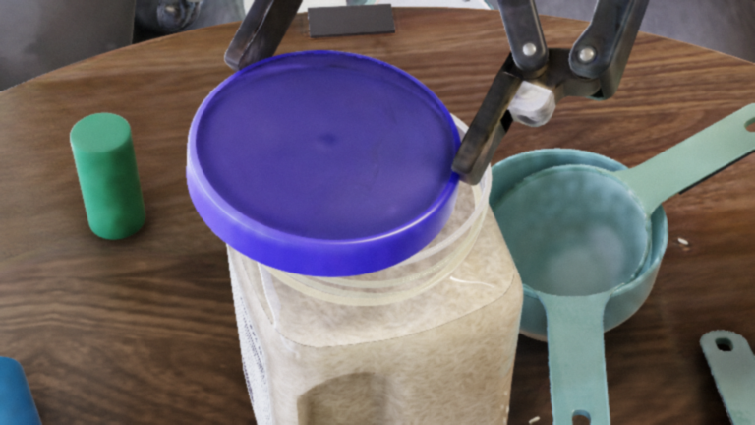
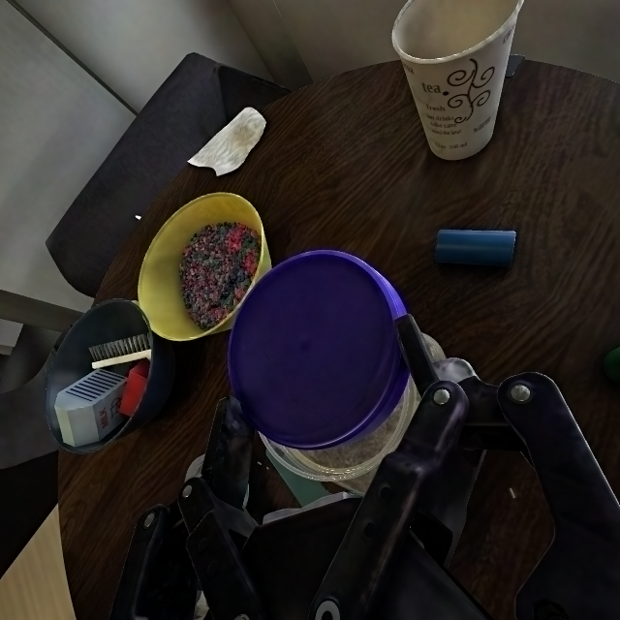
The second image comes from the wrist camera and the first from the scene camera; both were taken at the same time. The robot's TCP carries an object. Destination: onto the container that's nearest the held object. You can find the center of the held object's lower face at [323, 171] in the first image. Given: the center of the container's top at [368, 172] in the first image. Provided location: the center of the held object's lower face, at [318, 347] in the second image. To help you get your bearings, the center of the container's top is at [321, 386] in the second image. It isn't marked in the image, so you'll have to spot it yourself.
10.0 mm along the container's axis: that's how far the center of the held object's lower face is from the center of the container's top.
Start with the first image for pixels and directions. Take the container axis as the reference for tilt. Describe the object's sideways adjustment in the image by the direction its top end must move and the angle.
Left, 4.7°

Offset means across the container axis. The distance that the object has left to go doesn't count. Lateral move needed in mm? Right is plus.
15.8 mm

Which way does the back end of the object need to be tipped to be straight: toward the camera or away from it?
The back end needs to be tipped away from the camera.

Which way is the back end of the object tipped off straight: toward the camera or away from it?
The back end is tipped toward the camera.

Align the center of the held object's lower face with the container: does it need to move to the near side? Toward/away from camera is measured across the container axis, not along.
No

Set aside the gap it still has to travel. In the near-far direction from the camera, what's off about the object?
It's too near the camera.

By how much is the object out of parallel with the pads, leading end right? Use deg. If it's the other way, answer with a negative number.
-2.1
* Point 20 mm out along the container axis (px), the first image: [367, 131]
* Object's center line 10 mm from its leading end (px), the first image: [325, 152]
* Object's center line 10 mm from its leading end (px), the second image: [309, 344]
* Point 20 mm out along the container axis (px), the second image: [305, 382]
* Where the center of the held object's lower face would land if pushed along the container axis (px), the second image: [326, 351]
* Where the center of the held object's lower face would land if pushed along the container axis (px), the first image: [324, 191]
